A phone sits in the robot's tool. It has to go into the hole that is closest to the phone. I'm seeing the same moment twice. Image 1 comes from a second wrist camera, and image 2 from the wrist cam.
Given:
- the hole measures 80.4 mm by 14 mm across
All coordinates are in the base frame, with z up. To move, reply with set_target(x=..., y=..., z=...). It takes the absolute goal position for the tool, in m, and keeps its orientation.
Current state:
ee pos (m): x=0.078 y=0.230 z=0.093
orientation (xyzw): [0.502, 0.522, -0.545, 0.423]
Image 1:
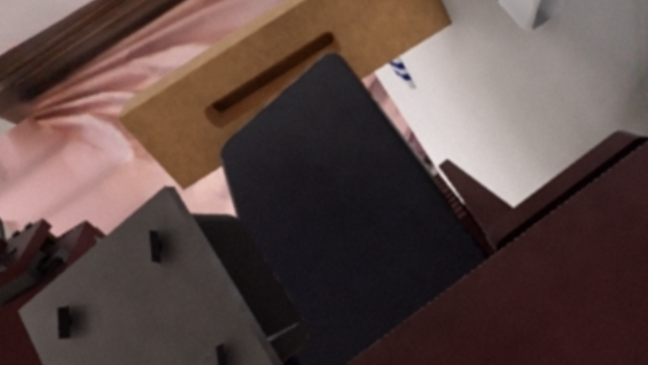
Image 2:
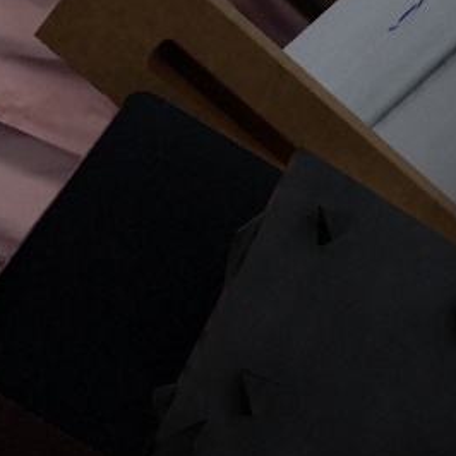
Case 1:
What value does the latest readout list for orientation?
[0.502, 0.522, -0.545, 0.423]

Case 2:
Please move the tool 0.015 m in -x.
set_target(x=0.063, y=0.230, z=0.093)
